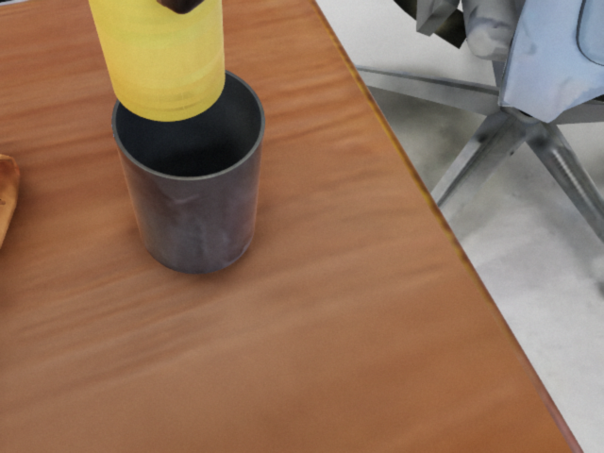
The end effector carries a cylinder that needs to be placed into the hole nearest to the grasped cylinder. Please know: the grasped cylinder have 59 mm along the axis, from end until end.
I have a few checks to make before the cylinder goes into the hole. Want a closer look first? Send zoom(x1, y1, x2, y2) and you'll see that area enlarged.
zoom(20, 0, 340, 320)
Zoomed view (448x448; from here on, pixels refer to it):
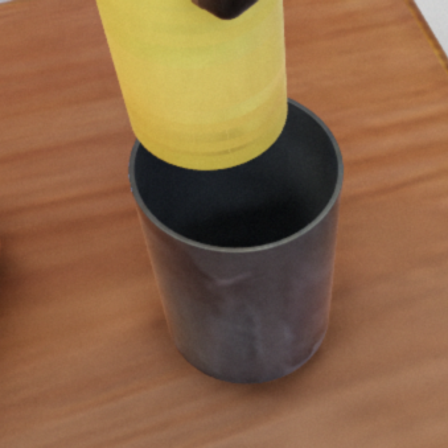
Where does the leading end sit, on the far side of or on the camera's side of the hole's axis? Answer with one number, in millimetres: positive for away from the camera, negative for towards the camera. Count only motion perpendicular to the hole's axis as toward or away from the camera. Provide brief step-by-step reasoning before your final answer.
Leading end at [209, 109], hole at [237, 164]
Gap along the axis ≈ 15.4 mm
Pushed straight in, it lands at [215, 162]
Its miss has a component of 3.7 px away from the camera
Scale that way ≈ 3.77 px/mm
Offset = 3.7 / 3.77 = 1.0 mm
=> +1.0
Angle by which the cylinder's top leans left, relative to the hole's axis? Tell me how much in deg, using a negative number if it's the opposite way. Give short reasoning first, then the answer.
Leading end at [209, 109]
20 mm back along its center line: [196, 28]
If it were straight, that would be at [200, 26]
The difference has a component of 3.8 px left
At about 5.99 px/mm, that's 3.8 / 5.99 = 0.6 mm
Its top leans asin(0.6 / 20) = 2° that way, so its leading end points right
=> +2
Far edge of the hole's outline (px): [230, 90]
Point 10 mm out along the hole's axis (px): [235, 131]
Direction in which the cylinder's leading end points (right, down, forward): [-0.08, 0.48, 0.87]
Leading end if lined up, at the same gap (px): [233, 112]
